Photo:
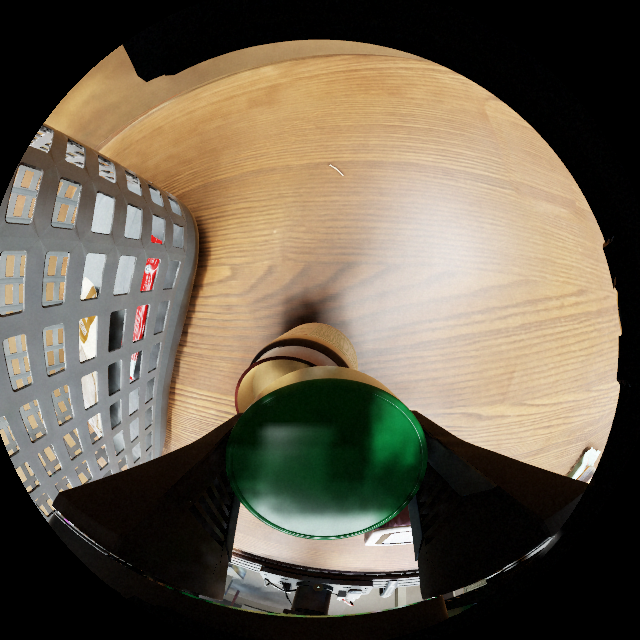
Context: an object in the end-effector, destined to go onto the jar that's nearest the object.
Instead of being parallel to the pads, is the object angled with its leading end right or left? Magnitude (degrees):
0°

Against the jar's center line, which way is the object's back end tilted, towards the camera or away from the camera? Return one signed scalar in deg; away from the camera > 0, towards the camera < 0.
-13

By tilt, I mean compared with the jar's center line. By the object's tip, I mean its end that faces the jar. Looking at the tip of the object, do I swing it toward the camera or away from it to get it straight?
Toward

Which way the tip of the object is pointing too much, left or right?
It points too much to the left.

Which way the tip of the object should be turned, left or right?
It should be turned to the right.

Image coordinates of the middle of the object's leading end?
[326, 448]

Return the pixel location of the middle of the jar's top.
[288, 413]

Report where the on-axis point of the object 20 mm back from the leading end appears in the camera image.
[327, 477]

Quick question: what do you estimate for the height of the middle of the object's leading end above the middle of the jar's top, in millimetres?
22.7 mm

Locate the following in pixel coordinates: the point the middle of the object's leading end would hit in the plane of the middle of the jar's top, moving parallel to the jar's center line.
[332, 419]

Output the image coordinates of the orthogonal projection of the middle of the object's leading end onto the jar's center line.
[273, 440]
